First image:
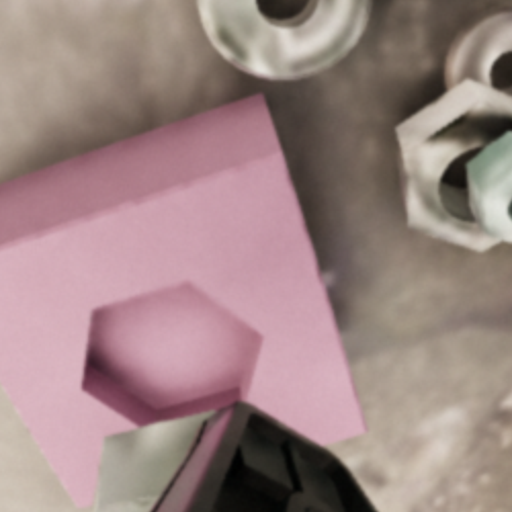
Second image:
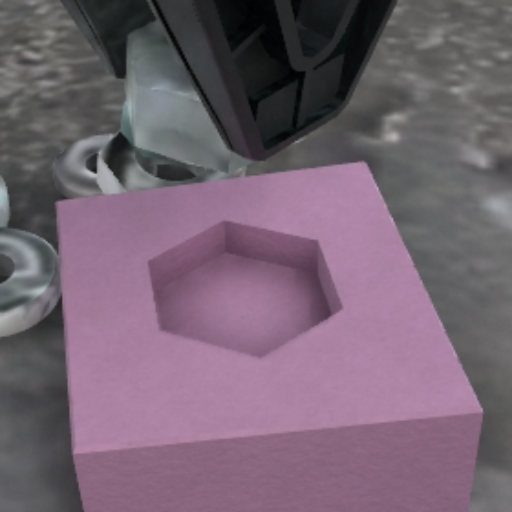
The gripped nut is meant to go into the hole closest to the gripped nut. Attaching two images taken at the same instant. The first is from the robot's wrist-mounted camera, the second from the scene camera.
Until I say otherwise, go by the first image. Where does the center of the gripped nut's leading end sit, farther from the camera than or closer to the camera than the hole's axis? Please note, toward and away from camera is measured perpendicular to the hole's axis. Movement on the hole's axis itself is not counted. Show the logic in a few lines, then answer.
The first image: leading end at [191, 476], hole at [170, 364]
The second image: leading end at [211, 119], hole at [240, 283]
Let g be the gap along the axis, d the offset away from the first image's camera, and s the offset to the right in the first image
s ≈ 2.4 mm
In the first image it looks 11.6 mm out along the axis: 0.59 g + 0.81 d - 0.02 s = 11.6
In the second image it looks 19.1 mm out along the axis: 0.72 g - 0.14 d + 0.68 s = 19.1
Solving: g = 23.7 mm, d = -2.9 mm
Answer: Closer

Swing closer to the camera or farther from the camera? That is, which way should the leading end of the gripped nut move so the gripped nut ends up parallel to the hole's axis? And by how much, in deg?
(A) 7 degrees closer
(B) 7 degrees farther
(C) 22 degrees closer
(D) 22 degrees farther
B

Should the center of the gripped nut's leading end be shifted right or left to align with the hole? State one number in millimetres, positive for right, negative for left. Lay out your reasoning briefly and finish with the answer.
Leading end at [191, 476], hole at [170, 364]
Gap along the axis ≈ 23.7 mm
Pushed straight in, it lands at [189, 344]
Its miss has a component of 18.9 px right
Scale that way ≈ 7.85 px/mm
Offset = 18.9 / 7.85 = 2.4 mm
Answer: -2.4
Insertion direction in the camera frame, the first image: [-0.01, -0.44, 0.90]
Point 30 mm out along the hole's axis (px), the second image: [232, 87]
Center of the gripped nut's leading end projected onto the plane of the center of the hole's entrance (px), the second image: [220, 268]
